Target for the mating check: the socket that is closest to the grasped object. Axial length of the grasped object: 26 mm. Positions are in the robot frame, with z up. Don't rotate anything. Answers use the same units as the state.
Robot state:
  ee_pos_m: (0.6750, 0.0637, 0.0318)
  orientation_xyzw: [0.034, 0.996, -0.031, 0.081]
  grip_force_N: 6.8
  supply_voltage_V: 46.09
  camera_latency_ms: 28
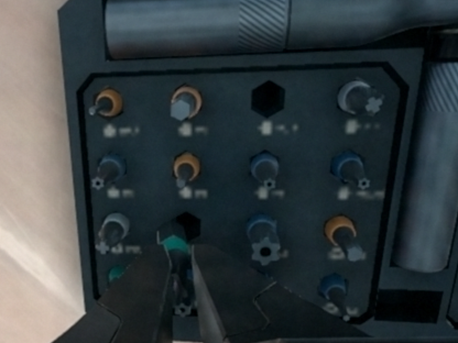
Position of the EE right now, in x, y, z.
(0.6750, 0.0637, 0.0318)
